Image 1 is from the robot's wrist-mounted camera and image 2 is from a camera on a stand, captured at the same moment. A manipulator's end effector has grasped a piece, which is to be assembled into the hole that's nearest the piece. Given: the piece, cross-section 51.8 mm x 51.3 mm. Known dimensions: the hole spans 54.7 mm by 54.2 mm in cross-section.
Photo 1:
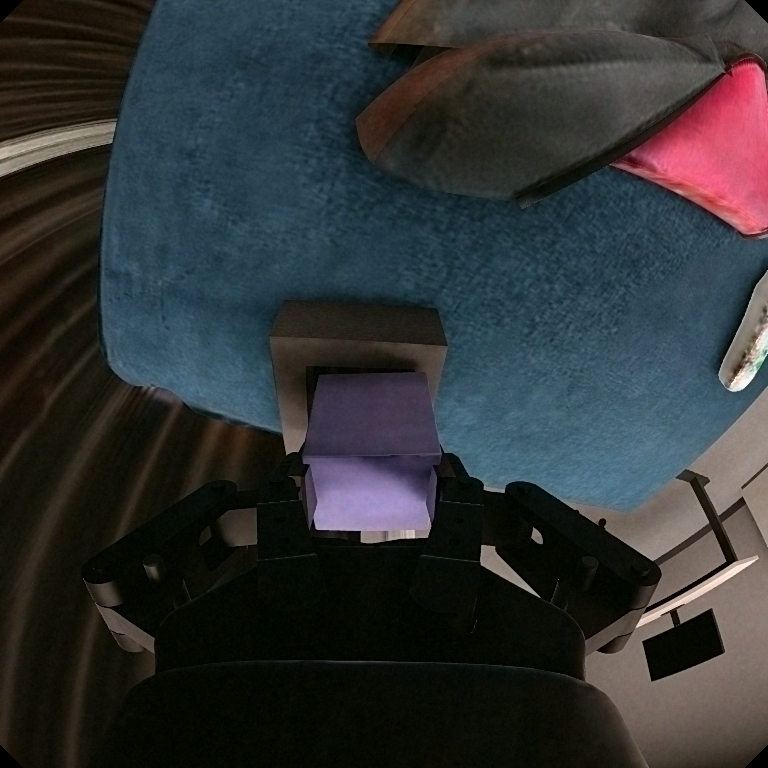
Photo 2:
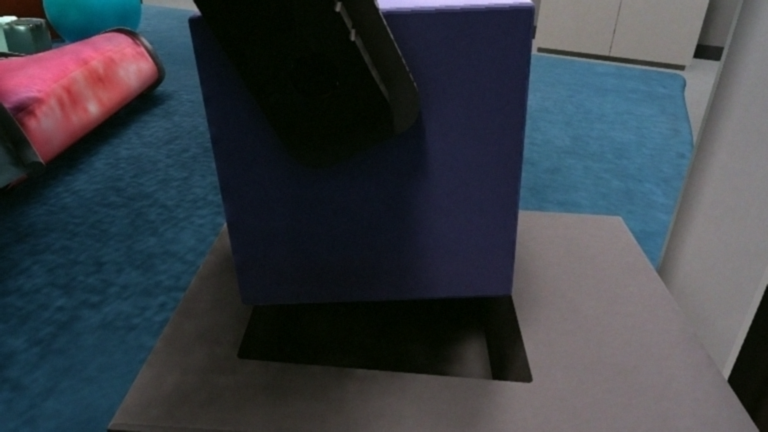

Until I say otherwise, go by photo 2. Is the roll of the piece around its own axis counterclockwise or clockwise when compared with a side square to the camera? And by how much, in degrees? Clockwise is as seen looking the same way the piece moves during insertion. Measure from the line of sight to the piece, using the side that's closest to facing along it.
1 degree clockwise
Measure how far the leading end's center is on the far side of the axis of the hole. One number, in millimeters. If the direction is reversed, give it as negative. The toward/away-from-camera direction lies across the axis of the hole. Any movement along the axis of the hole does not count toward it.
8
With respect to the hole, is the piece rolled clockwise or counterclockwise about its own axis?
counterclockwise
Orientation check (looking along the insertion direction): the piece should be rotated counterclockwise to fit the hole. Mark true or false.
False
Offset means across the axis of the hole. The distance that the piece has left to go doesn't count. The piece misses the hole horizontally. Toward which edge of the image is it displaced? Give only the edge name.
left
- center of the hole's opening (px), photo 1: (356, 407)
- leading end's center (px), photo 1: (371, 414)
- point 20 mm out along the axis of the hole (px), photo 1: (355, 436)
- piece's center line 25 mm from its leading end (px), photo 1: (371, 450)
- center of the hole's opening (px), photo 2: (385, 285)
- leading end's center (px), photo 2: (371, 234)
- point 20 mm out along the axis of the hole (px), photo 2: (390, 203)
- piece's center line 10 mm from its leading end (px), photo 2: (368, 194)
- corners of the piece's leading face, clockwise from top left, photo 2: (270, 189), (469, 179), (512, 297), (233, 311)
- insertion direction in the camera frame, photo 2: [-0.05, 0.88, 0.47]
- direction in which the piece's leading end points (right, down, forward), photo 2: [0.04, 0.88, 0.48]
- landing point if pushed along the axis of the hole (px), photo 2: (369, 265)
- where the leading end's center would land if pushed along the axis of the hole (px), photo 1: (371, 402)
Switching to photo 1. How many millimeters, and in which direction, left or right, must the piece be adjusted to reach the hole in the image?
8 mm, left
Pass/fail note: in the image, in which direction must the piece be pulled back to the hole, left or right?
Left
